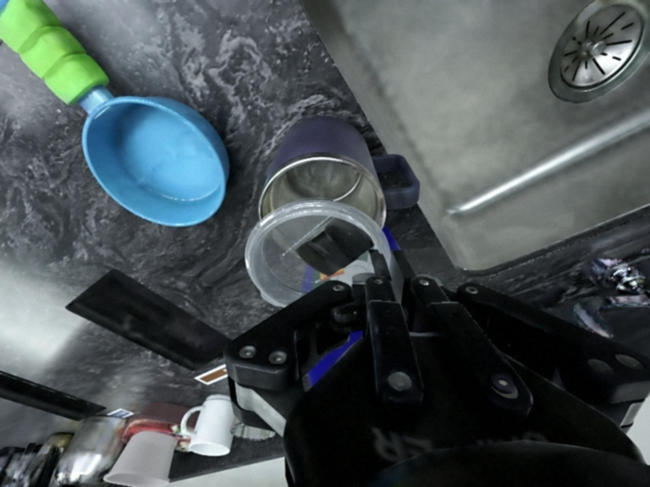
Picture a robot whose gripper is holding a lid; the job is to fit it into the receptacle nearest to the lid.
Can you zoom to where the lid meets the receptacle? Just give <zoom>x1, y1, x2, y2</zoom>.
<zoom>190, 120, 410, 340</zoom>
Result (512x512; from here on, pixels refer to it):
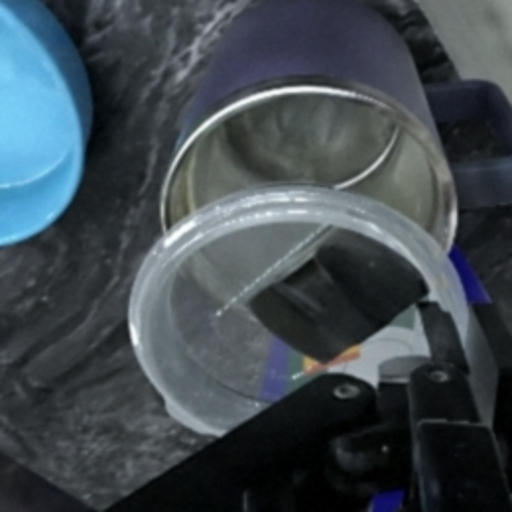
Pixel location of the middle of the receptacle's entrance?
(308, 229)
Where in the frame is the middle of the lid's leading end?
(300, 304)
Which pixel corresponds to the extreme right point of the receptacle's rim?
(445, 234)
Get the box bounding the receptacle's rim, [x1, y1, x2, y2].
[171, 98, 446, 330]
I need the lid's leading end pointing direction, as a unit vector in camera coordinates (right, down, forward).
[0.01, -0.60, 0.80]
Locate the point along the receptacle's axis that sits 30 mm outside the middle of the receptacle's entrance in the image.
(306, 291)
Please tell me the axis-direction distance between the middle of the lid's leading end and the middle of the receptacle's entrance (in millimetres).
25.0 mm
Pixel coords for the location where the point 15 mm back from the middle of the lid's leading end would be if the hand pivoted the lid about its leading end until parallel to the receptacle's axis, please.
(298, 340)
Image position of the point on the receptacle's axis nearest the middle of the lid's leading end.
(307, 279)
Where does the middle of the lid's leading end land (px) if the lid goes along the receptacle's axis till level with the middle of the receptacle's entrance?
(302, 252)
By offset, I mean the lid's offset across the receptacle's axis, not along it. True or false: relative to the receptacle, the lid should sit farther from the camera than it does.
False
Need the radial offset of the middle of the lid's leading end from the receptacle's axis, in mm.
9.0 mm
